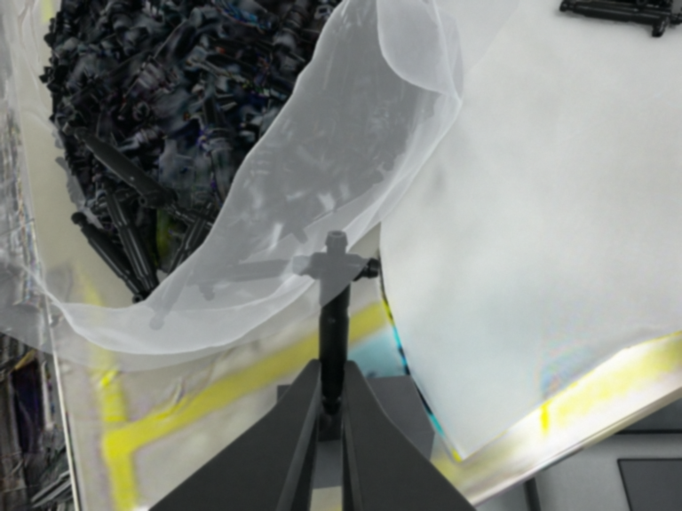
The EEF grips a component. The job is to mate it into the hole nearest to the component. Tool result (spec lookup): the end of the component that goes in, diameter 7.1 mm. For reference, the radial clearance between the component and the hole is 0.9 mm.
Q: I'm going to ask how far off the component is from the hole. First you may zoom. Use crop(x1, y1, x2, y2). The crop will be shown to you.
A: crop(270, 310, 420, 460)
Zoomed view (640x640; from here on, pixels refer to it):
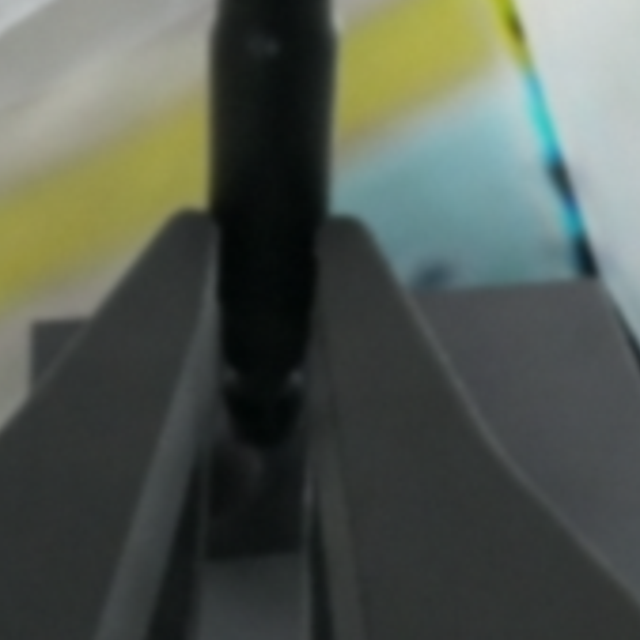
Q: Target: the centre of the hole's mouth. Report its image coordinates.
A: [195, 466]
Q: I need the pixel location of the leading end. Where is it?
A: [262, 428]
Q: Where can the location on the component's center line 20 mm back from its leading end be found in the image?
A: [268, 208]
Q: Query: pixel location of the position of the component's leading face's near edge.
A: [262, 461]
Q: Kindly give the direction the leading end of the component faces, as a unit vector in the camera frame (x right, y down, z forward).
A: [-0.03, 0.91, 0.42]
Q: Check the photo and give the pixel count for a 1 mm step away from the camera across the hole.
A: 11.4
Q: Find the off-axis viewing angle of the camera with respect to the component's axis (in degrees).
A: 43 deg
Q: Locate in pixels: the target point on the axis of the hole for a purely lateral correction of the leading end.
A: [195, 448]
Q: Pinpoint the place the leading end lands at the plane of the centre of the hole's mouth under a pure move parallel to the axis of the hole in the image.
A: [261, 445]
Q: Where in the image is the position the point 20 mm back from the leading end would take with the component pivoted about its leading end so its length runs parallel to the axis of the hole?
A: [265, 207]
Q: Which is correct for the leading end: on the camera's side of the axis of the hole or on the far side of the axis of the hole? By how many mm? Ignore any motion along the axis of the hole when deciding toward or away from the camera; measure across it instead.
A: Far side, 1.8 mm
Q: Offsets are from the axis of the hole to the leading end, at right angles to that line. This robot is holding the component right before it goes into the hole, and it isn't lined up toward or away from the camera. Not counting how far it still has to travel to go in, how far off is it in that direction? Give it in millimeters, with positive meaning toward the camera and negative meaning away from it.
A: -1.8 mm
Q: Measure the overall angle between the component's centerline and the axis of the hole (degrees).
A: 1 deg
